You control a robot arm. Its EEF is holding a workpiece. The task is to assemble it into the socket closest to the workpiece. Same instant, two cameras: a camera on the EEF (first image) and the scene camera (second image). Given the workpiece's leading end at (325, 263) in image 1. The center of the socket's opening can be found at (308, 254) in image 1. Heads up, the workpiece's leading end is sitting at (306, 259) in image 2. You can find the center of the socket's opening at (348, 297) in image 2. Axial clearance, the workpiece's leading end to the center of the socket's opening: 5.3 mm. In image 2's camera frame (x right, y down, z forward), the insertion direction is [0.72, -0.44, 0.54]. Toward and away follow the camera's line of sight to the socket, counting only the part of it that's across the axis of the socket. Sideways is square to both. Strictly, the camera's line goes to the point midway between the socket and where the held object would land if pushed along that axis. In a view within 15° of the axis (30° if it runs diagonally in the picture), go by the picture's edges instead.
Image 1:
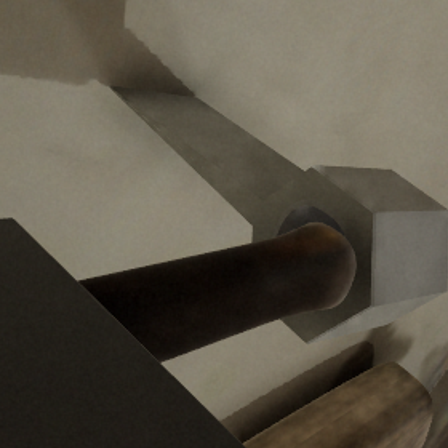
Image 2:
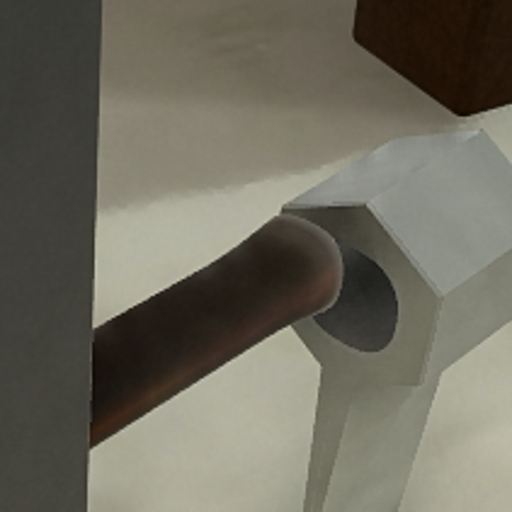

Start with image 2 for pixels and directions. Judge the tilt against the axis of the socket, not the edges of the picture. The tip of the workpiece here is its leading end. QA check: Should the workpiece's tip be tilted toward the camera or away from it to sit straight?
The tip should be tilted 6° toward the camera.
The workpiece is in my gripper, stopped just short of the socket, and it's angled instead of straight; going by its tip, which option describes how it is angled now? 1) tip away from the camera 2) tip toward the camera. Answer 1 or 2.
1
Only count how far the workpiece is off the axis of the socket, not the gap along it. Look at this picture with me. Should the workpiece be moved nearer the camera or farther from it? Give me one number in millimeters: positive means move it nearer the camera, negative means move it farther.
-3.4 mm
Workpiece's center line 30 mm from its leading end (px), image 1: (167, 310)
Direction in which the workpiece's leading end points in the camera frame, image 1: [0.48, -0.01, 0.88]
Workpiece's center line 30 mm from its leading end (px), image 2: (133, 362)
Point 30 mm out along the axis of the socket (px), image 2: (172, 414)
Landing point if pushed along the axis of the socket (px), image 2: (335, 241)
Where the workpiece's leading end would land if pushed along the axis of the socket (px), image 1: (347, 261)
